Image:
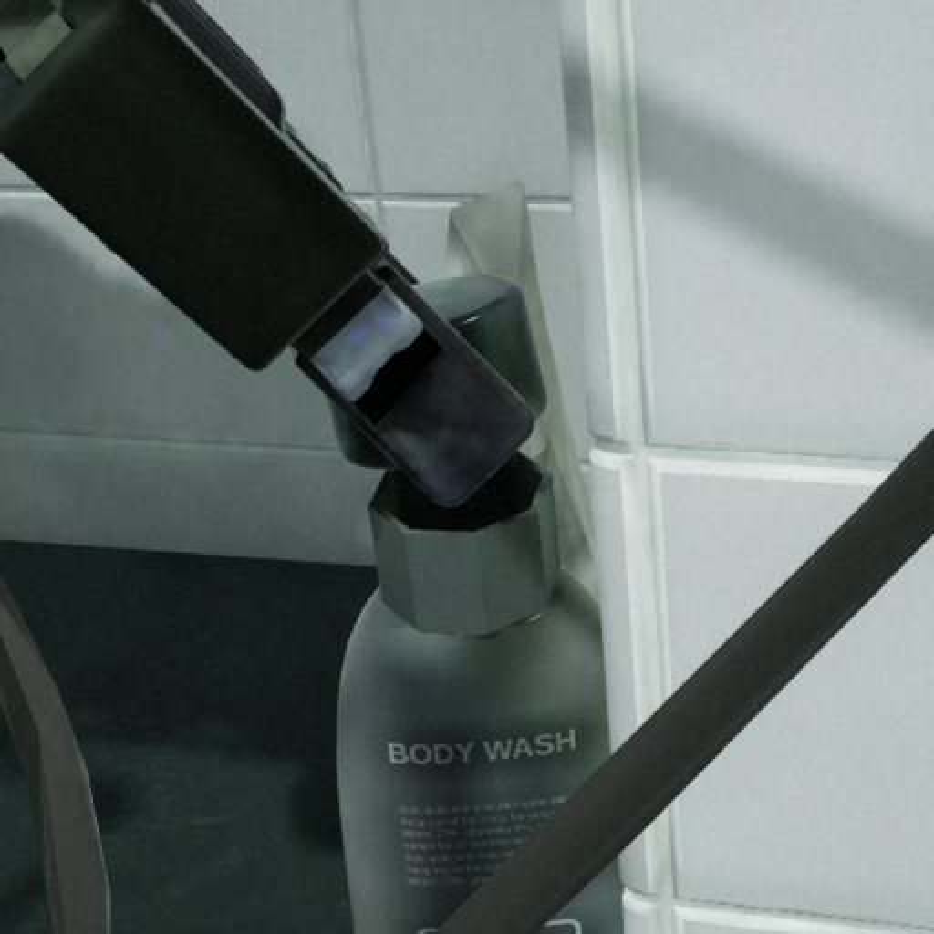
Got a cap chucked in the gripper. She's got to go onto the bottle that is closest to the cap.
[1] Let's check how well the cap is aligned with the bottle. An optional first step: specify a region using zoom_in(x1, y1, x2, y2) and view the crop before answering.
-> zoom_in(260, 280, 590, 610)
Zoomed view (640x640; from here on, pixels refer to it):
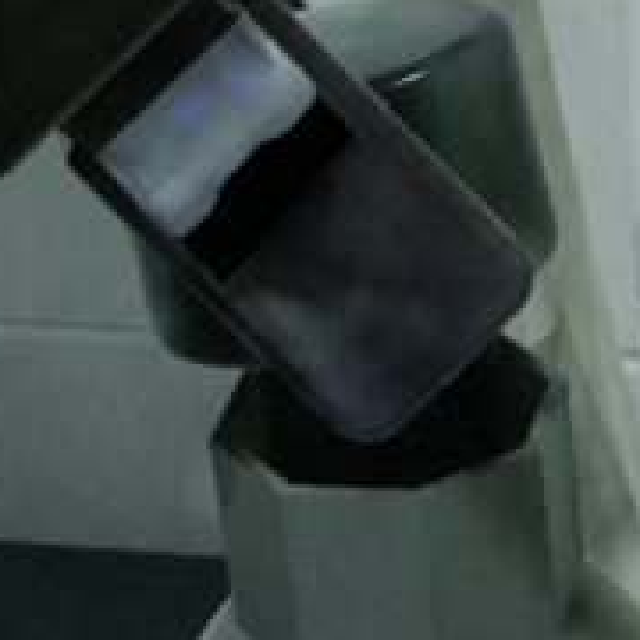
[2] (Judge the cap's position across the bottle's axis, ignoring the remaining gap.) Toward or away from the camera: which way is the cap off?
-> Away from the camera
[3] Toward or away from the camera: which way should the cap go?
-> Toward the camera
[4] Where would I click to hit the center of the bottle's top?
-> (388, 405)
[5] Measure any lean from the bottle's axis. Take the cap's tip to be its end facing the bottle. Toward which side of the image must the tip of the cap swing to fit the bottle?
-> Left
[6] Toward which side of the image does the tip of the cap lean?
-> Right
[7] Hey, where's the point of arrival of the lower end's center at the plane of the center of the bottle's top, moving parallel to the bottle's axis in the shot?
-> (364, 355)
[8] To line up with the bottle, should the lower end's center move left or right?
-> Right
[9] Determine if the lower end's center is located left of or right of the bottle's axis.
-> Left
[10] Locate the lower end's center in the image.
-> (358, 301)
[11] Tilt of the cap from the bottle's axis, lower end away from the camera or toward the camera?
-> Toward
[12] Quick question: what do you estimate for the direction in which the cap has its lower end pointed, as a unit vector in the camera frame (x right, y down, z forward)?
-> [0.22, 0.92, 0.31]
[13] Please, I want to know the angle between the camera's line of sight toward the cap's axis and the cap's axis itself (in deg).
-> 72.9°
